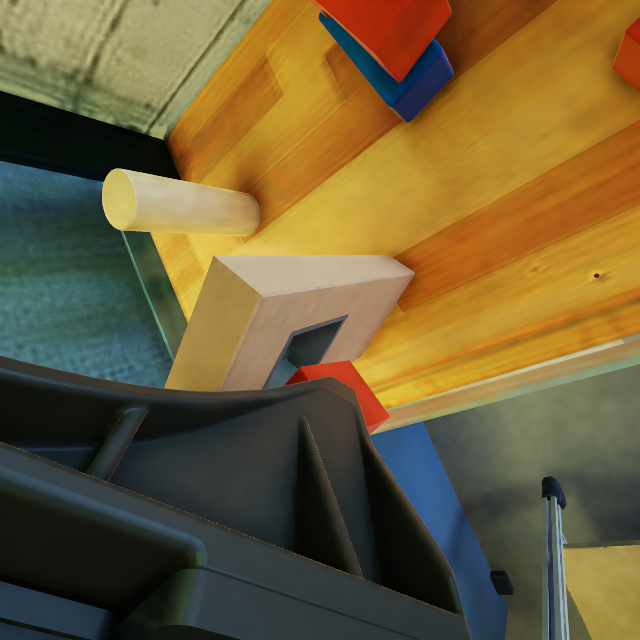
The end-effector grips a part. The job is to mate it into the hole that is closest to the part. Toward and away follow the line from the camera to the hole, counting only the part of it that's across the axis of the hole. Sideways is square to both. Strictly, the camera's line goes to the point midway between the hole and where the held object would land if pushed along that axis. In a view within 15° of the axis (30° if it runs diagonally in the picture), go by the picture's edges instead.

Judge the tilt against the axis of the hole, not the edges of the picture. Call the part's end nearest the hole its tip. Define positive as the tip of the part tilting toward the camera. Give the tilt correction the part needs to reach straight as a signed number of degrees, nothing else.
4
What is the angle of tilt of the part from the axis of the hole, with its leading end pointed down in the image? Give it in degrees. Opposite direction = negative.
-14
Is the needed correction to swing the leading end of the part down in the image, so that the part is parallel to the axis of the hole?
Yes
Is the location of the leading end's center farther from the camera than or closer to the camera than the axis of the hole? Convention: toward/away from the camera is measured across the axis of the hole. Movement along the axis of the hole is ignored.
Farther
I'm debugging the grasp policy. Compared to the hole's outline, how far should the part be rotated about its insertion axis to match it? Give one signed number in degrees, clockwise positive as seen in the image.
-2°
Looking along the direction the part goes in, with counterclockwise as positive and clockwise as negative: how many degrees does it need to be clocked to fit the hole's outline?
2°
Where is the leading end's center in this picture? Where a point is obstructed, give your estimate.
x=305, y=385
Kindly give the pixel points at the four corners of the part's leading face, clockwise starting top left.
x=299, y=366, x=349, y=359, x=309, y=400, x=257, y=413
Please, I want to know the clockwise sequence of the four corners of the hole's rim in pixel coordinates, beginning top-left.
x=293, y=335, x=343, y=319, x=308, y=378, x=255, y=407
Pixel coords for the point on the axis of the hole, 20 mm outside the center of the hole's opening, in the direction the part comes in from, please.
x=341, y=394
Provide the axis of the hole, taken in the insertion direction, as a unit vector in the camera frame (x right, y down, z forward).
[-0.74, -0.59, 0.34]
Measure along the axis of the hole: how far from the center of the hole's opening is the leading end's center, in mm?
5.8 mm
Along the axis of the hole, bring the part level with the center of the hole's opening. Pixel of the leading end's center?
x=295, y=375
